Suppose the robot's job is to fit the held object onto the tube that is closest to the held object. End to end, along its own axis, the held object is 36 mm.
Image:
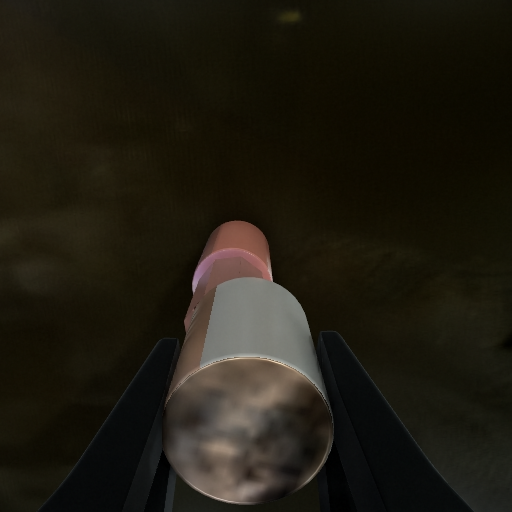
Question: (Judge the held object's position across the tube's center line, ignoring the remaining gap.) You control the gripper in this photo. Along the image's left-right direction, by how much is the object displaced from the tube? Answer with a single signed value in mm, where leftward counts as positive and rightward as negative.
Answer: -5.1 mm

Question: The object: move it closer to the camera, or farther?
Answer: Farther

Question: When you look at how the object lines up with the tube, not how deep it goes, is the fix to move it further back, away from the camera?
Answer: Yes

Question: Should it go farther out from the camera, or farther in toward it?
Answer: Farther out from the camera, 4.4 mm.
